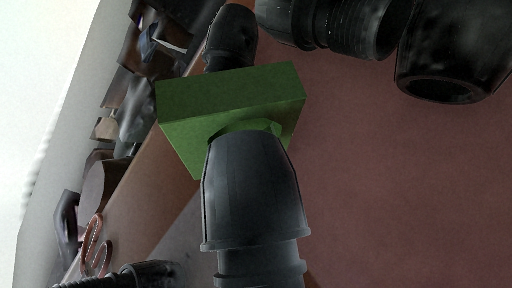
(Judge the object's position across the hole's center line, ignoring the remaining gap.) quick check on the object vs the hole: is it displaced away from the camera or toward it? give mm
toward the camera, 9.7 mm

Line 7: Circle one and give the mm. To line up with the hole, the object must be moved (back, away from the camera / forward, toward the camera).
Back, away from the camera, 9.7 mm

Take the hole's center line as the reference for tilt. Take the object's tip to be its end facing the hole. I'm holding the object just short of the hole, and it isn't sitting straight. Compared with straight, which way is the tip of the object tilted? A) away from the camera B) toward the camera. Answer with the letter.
B

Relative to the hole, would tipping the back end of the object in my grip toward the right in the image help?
Yes

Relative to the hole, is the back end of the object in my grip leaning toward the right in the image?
No

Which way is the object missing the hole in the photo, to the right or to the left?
It's missing it to the left.

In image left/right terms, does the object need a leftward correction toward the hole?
No
